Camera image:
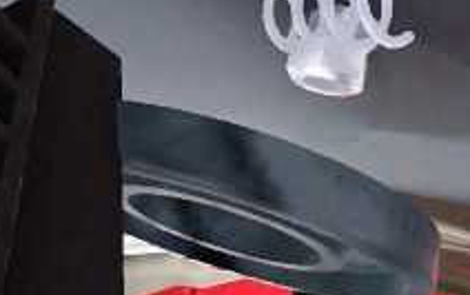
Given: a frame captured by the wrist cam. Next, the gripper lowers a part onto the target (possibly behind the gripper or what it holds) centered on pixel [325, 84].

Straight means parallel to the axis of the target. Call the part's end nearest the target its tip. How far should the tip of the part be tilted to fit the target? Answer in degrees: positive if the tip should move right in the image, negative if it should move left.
-3°

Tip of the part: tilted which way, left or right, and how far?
3° to the right

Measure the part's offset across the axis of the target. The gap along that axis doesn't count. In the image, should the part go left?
No

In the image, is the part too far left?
Yes

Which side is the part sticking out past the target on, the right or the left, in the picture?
left

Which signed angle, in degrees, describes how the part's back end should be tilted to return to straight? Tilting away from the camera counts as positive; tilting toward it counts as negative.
+5°

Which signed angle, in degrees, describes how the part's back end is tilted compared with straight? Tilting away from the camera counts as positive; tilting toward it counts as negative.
-5°

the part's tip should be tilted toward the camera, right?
yes
